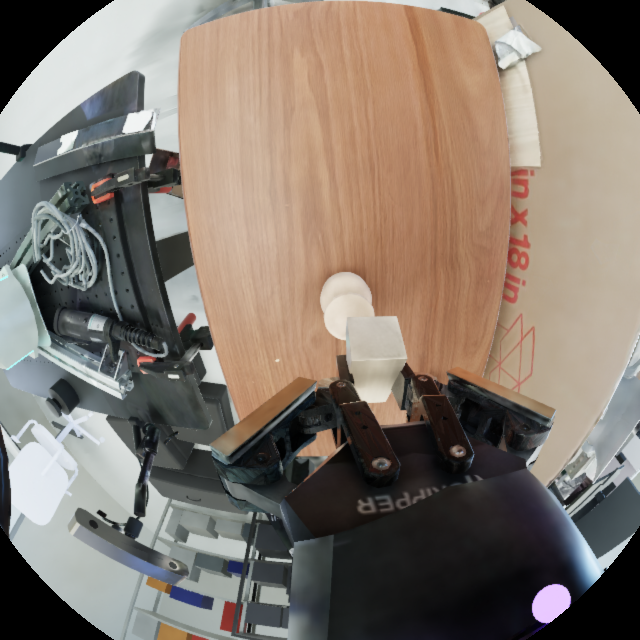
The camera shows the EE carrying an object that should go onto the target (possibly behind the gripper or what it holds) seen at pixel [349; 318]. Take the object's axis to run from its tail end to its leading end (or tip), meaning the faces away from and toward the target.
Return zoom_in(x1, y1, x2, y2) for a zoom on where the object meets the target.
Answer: zoom_in(290, 240, 450, 400)
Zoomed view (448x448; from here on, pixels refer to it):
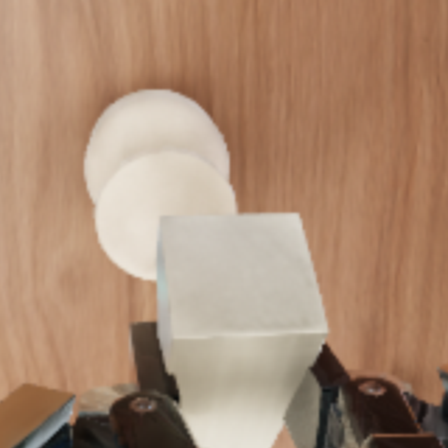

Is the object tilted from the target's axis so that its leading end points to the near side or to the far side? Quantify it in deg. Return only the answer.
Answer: near side, 26 degrees

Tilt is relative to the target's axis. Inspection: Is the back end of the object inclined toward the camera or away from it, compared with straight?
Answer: The back end is inclined 26° away from the camera.

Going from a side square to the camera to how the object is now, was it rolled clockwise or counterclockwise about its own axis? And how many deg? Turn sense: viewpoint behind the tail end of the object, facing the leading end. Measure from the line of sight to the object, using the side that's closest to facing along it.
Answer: clockwise, 11 degrees

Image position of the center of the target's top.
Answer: (166, 219)

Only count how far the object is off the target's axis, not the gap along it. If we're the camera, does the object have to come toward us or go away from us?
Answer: toward us

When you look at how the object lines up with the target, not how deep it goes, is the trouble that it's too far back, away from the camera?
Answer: Yes

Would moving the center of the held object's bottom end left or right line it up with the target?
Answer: left

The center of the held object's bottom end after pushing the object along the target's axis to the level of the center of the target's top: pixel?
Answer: (194, 223)

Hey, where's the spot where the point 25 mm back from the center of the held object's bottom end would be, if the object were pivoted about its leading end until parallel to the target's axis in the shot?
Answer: (228, 358)

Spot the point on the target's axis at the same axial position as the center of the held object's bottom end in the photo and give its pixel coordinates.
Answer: (179, 292)

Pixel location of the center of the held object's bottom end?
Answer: (213, 296)

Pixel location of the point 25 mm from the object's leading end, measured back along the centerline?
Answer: (225, 392)

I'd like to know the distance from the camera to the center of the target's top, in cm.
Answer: 20.8 cm

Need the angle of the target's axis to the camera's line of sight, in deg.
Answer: 25 degrees
